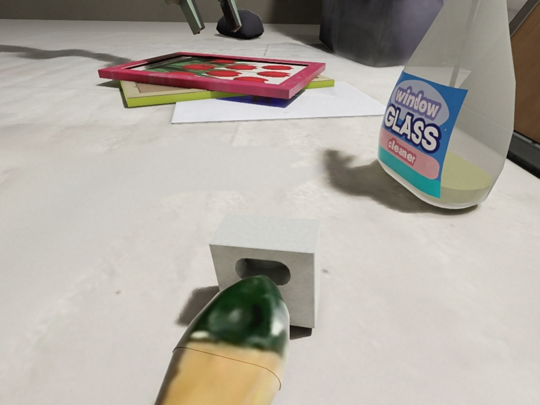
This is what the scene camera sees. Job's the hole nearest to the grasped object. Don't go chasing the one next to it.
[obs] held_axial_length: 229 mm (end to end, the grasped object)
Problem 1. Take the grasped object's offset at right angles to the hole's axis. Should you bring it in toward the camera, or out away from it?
Out away from it
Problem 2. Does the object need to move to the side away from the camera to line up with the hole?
Yes
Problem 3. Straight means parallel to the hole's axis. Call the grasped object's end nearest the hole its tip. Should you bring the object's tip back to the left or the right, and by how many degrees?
The left, 4°
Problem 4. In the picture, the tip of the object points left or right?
right
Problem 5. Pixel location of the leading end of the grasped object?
[263, 278]
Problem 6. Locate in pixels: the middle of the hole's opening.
[262, 272]
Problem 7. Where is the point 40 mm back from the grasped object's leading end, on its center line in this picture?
[226, 366]
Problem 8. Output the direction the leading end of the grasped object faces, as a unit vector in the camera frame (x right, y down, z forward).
[0.29, -0.51, 0.81]
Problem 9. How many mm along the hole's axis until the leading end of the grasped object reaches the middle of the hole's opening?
7 mm
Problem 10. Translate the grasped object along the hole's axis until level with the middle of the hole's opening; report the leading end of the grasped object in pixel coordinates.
[267, 266]
